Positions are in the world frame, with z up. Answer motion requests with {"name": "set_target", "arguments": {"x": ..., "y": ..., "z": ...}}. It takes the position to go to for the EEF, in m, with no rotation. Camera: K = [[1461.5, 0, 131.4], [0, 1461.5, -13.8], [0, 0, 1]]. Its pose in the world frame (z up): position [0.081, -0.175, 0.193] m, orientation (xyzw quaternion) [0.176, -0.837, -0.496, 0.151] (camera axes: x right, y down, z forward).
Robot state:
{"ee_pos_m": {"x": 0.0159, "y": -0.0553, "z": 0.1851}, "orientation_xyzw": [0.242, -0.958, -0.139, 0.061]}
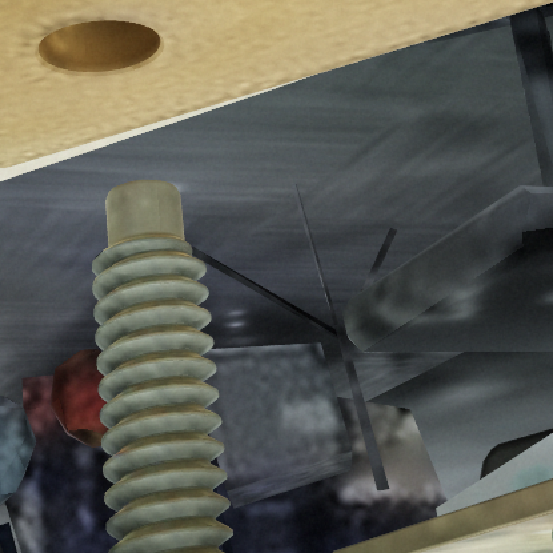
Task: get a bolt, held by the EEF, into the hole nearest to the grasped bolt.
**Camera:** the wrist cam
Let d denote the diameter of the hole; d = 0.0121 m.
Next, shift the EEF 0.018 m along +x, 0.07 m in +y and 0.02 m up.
{"name": "set_target", "arguments": {"x": 0.0339, "y": 0.0147, "z": 0.2051}}

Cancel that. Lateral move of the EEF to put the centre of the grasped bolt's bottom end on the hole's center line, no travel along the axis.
{"name": "set_target", "arguments": {"x": 0.0214, "y": -0.0591, "z": 0.1851}}
